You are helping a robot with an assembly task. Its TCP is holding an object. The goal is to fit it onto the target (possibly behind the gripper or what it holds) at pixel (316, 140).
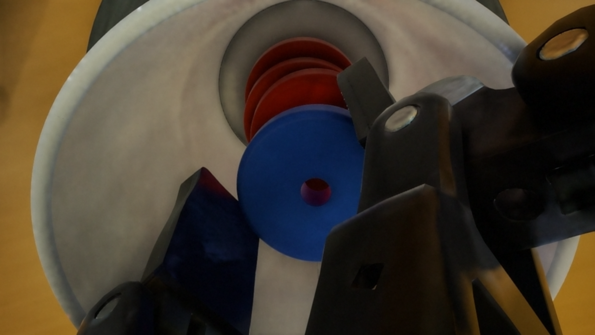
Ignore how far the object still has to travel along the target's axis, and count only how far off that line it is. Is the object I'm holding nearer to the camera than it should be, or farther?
It's farther than it should be.
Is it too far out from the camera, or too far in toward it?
Too far out from the camera, 2.2 mm.
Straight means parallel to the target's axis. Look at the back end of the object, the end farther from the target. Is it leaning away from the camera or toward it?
Toward it
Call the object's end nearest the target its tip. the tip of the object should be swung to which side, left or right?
left
